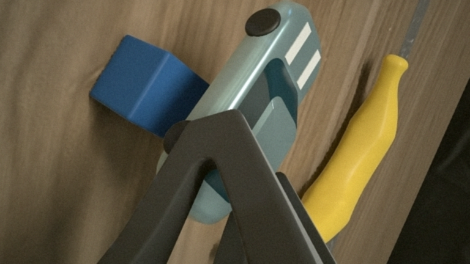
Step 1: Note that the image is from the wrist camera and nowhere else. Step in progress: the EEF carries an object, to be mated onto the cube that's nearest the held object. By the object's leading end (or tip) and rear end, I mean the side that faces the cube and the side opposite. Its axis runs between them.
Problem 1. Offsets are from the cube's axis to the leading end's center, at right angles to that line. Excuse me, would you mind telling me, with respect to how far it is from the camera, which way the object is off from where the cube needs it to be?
Too far from the camera
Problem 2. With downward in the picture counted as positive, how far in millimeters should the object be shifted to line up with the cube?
+7.8 mm
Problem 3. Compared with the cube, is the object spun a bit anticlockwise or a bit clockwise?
clockwise
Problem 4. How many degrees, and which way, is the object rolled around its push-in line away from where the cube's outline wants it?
12° clockwise.
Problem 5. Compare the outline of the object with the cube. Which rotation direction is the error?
Clockwise
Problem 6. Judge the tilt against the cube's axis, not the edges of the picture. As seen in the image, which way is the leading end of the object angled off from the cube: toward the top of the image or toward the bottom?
bottom
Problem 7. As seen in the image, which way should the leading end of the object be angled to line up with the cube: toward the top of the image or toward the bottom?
top
